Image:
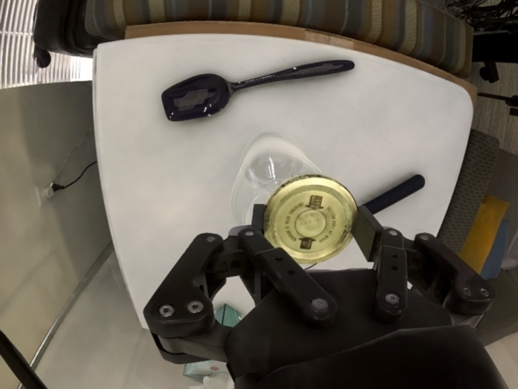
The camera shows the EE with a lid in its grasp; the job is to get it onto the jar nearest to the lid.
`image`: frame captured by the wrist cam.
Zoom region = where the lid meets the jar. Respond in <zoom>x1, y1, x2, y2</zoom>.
<zoom>180, 110, 400, 330</zoom>
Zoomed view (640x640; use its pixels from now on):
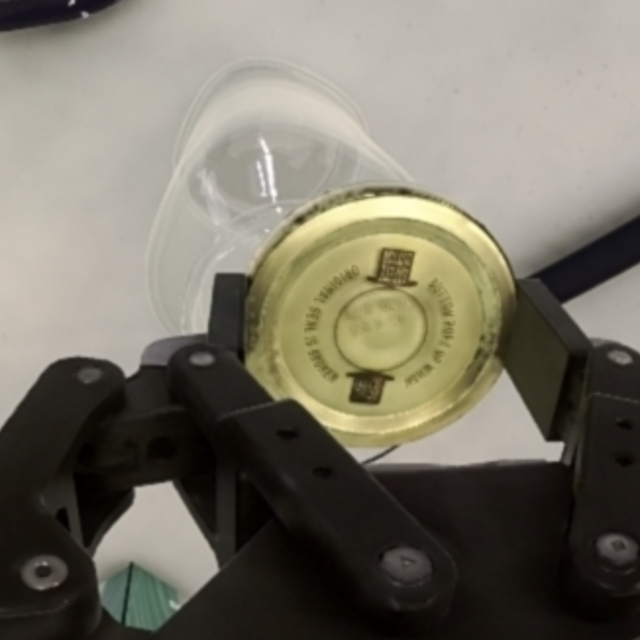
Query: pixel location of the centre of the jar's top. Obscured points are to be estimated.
[300, 334]
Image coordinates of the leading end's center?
[375, 312]
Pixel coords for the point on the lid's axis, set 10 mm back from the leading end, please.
[382, 331]
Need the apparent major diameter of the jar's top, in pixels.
235 px
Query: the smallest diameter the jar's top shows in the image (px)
200 px
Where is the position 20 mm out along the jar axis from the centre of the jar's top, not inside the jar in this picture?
[307, 379]
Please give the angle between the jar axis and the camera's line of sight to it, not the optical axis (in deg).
31 degrees
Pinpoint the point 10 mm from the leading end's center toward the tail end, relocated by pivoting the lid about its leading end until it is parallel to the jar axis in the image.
[383, 333]
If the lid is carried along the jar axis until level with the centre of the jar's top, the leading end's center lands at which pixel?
[371, 299]
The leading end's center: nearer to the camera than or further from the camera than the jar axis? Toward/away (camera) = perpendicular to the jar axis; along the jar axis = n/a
Nearer
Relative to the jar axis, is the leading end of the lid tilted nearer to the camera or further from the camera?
Further
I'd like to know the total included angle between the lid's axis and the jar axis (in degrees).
3 degrees
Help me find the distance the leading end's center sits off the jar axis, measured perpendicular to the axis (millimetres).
19.7 mm
